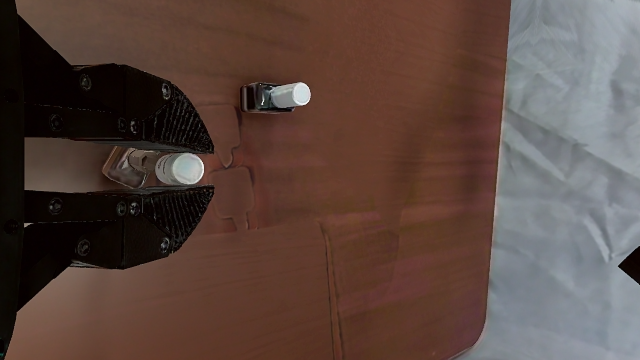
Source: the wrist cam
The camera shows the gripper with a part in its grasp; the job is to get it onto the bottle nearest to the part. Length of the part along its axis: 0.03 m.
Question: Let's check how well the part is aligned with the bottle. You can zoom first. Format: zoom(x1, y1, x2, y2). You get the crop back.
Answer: zoom(110, 120, 210, 220)
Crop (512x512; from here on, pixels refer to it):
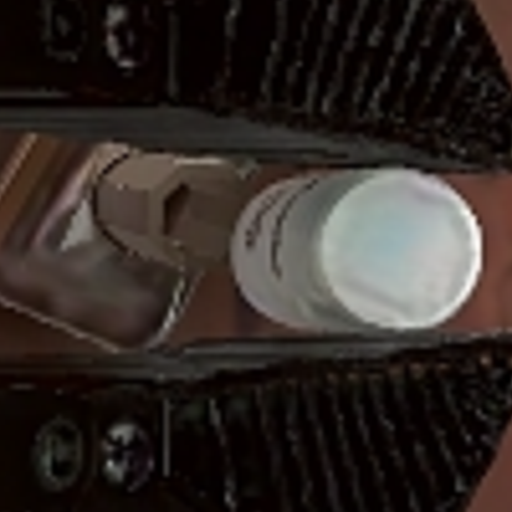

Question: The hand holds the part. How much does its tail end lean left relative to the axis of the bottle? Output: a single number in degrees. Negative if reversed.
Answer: 0

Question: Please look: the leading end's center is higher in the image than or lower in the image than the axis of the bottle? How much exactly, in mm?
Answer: 3.4 mm lower

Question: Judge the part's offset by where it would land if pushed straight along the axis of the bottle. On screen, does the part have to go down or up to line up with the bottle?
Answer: Up

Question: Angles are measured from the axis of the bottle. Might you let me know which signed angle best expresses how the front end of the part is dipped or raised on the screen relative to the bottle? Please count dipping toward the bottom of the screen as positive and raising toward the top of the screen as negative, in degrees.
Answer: +5°

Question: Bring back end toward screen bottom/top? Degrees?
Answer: Toward screen bottom, 5°

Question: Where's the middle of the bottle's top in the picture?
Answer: [205, 216]

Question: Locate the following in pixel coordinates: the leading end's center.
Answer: [312, 253]

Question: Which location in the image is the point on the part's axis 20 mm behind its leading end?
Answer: [369, 252]

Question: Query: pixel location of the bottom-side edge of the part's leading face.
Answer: [318, 329]

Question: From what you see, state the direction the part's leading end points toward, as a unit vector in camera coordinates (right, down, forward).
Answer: [-0.60, -0.02, 0.80]

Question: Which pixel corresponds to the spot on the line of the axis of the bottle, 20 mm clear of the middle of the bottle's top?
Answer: [253, 229]

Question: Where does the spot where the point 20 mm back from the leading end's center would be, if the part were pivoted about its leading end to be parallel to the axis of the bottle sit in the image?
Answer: [371, 269]

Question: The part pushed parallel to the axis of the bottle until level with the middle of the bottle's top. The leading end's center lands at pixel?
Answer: [279, 244]

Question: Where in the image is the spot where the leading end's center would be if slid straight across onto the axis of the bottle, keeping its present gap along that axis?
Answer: [235, 224]
